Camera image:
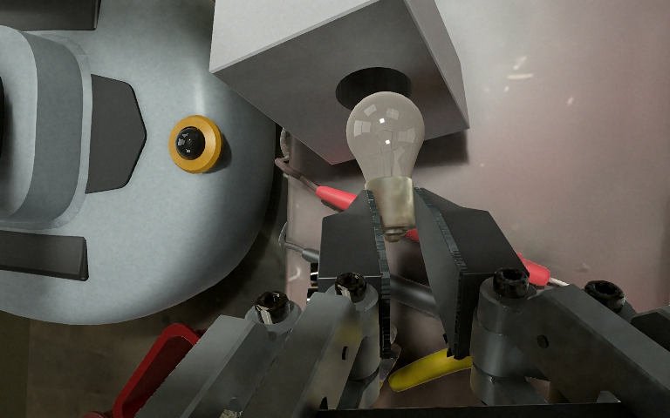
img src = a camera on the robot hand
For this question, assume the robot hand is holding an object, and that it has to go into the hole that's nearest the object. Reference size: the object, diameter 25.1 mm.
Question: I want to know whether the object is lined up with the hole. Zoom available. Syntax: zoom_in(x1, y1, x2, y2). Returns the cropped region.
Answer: zoom_in(300, 0, 620, 320)
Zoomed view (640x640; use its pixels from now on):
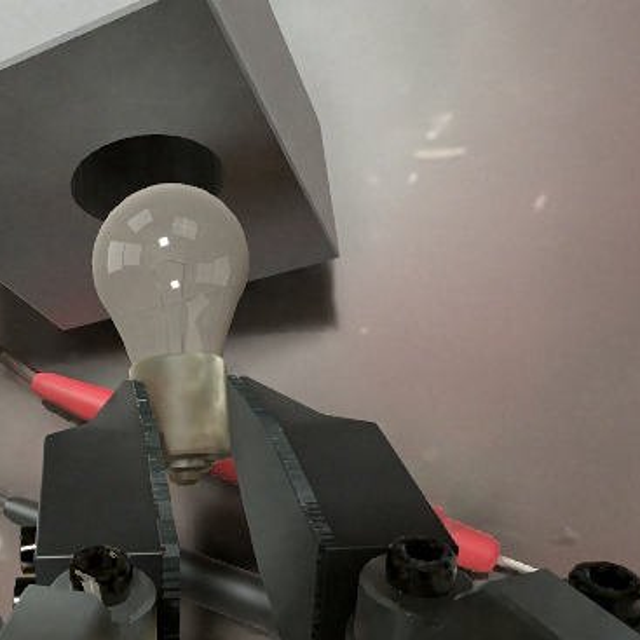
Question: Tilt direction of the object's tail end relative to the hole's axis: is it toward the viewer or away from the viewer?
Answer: Away
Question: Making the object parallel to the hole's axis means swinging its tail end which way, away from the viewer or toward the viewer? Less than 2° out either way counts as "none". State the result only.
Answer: Toward
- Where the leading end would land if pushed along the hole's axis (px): (163, 175)
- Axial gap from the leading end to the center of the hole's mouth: 3.1 mm
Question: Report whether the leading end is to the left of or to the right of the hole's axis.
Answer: Right
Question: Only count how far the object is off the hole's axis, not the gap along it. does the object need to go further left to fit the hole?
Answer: yes
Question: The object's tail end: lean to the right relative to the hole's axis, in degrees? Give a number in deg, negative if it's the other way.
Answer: 0
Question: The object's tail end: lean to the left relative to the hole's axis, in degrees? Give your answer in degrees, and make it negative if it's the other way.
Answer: 0
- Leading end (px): (164, 191)
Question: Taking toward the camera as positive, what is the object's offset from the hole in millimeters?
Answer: 2.1 mm
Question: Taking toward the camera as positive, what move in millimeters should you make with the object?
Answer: -2.1 mm
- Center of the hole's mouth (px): (146, 184)
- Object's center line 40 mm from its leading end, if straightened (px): (180, 420)
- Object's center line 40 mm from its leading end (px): (181, 430)
